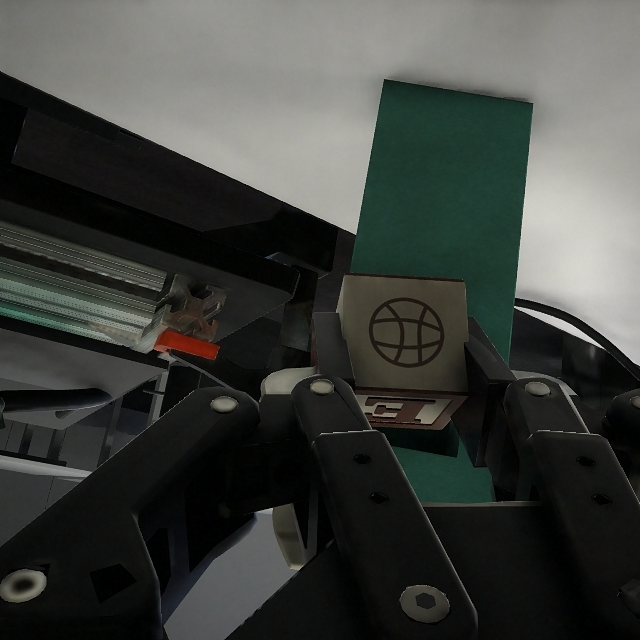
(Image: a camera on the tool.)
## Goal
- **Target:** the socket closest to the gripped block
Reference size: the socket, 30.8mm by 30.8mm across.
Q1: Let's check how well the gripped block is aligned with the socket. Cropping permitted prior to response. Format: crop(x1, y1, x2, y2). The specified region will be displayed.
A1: crop(190, 270, 490, 570)
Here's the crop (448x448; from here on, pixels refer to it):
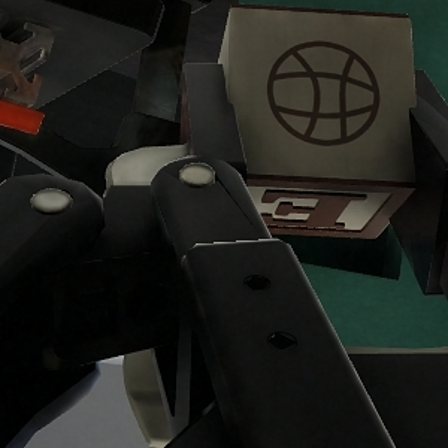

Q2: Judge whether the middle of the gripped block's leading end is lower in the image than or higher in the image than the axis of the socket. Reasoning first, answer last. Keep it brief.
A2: Leading end at [292, 155], socket at [329, 186]
Gap along the axis ≈ 12.4 mm
Pushed straight in, it lands at [285, 170]
Its miss has a component of 15.7 px up in the image
Scale that way ≈ 5.1 px/mm
Offset = 15.7 / 5.1 = 3.1 mm
=> Higher

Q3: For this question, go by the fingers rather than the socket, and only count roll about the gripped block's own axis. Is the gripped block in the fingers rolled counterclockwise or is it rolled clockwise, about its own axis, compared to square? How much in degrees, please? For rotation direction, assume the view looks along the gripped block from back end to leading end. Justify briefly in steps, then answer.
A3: Across its leading end, its midline runs from [211, 151] to [372, 160]
Square in the fingers, that would run from [211, 154] to [372, 156]
So it's rolled about 3° clockwise
=> Clockwise, 3°

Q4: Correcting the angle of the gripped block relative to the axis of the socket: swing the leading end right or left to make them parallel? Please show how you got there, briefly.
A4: Leading end at [292, 155]
20 mm back along its center line: [312, 114]
If it were straight, that would be at [306, 127]
The difference has a component of 6.5 px right
At about 6.12 px/mm, that's 6.5 / 6.12 = 1.1 mm
Its back end leans asin(1.1 / 20) = 3° that way, so its leading end points left
=> Right

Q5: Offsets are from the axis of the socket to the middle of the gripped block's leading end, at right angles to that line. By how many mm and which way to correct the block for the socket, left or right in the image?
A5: 8.3 mm right

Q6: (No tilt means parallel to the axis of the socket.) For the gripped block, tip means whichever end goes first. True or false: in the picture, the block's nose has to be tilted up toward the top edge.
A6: True

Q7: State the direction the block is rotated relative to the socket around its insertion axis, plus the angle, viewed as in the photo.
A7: counterclockwise, 8°

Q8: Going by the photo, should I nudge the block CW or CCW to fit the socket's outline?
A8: Nudge it 8° CW.

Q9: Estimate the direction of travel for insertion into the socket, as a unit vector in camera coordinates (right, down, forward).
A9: [-0.02, 0.31, 0.95]

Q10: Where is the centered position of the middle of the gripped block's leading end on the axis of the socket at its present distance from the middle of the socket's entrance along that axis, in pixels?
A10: [339, 172]
